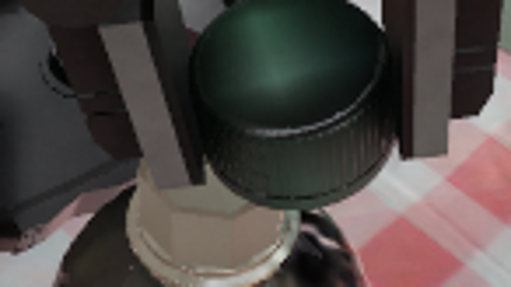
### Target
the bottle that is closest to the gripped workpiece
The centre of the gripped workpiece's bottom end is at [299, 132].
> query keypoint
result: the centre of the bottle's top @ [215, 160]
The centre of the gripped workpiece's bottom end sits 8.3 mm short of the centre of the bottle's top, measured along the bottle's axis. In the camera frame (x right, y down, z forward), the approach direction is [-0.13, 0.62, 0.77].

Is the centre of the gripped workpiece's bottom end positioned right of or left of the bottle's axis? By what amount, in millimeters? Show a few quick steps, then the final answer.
Leading end at [299, 132], bottle at [215, 160]
Gap along the axis ≈ 8.3 mm
Pushed straight on, it lands at [296, 166]
Its miss has a component of 81.6 px right
Scale that way ≈ 6.32 px/mm
Offset = 81.6 / 6.32 = 12.9 mm
Final answer: right, 12.9 mm
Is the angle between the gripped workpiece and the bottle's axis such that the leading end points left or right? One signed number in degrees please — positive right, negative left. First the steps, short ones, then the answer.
Leading end at [299, 132]
10 mm back along its center line: [294, 90]
If it were straight, that would be at [304, 87]
The difference has a component of 10.3 px left
At about 6.81 px/mm, that's 10.3 / 6.81 = 1.5 mm
Its upper end leans asin(1.5 / 10) = 9° that way, so its leading end points right
Final answer: 9
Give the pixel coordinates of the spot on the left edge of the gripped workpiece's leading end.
[203, 135]
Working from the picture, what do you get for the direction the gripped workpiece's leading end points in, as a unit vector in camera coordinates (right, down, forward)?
[0.02, 0.56, 0.83]
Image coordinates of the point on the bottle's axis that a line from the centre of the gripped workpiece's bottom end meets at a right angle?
[215, 125]
